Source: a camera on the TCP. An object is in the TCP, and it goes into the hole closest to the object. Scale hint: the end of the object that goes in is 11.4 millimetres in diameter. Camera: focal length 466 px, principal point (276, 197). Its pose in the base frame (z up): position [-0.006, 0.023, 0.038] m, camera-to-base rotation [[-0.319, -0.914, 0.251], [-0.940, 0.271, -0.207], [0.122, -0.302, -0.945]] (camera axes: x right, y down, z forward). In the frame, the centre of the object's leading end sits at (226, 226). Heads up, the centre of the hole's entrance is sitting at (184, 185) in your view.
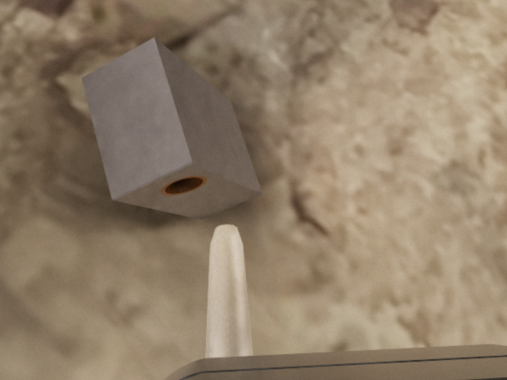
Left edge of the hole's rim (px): (164, 191)
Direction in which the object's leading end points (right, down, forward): [-0.05, -0.96, 0.28]
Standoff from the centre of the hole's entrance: 18.5 mm
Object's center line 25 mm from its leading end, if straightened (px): (252, 310)
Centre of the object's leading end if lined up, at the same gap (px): (200, 241)
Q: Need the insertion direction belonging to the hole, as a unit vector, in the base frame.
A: [1.00, 0.00, 0.00]
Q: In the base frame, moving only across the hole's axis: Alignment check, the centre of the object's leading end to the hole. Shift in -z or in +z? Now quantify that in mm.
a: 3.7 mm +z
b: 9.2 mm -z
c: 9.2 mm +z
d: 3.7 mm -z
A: b
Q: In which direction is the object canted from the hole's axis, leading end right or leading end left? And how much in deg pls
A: Right, 16 deg
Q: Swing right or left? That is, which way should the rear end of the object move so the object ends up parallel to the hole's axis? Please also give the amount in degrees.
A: Right, 16 deg
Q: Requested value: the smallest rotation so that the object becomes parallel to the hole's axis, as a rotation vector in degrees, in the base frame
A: [0, 1, 16]
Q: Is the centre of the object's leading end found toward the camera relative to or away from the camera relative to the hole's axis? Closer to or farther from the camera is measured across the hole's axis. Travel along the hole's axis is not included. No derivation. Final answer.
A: Toward
